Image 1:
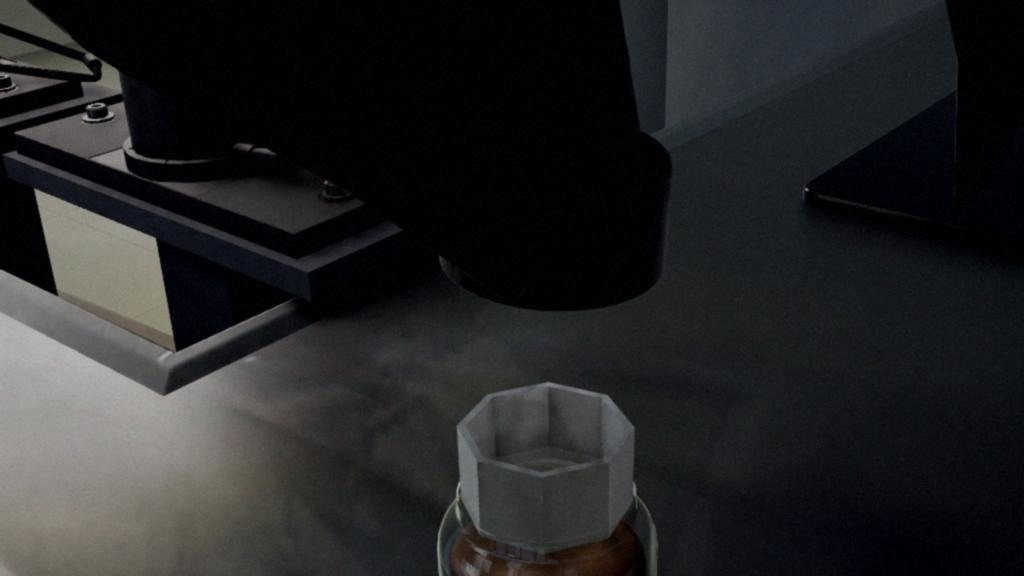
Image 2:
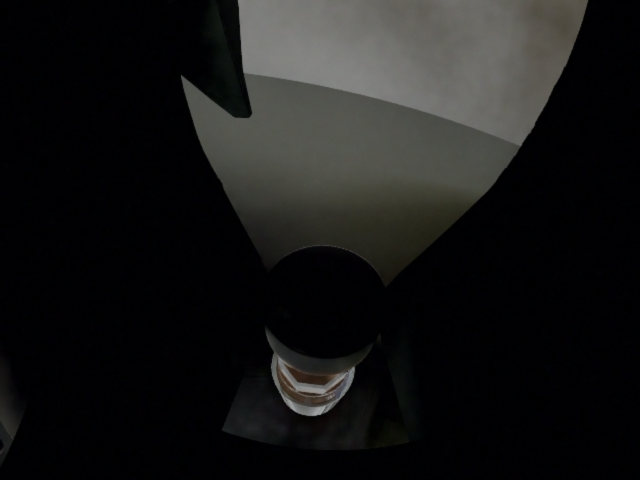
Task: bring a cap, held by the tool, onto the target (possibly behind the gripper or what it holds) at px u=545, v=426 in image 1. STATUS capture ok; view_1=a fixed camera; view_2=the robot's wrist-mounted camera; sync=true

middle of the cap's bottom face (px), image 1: [551, 259]
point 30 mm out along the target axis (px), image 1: [542, 272]
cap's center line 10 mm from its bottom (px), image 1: [554, 202]
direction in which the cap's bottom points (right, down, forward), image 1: [-0.03, 0.89, 0.46]
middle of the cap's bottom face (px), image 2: [321, 322]
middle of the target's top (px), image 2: [314, 353]
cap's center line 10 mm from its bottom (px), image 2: [323, 309]
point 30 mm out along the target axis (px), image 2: [318, 331]
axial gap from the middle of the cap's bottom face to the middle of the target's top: 33.0 mm
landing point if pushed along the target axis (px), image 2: [316, 349]
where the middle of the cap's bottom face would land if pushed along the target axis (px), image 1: [555, 430]
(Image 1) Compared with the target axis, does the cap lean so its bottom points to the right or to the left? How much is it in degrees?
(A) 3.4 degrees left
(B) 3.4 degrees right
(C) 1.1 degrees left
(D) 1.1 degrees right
A
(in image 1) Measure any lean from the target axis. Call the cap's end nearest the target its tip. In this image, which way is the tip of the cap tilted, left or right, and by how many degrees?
Left, 3.4 degrees
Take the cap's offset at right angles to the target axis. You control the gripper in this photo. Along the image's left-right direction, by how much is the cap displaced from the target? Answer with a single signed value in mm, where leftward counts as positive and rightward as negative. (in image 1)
-1.6 mm
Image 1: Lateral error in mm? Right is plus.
1.6 mm
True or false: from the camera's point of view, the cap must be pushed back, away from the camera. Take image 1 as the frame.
True
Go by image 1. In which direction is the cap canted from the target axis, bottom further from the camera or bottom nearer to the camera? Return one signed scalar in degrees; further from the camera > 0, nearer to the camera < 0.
1.6
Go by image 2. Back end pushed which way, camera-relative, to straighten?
Toward the camera.
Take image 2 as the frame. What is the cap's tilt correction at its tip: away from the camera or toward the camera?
The tip needs 3.8° away from the camera.
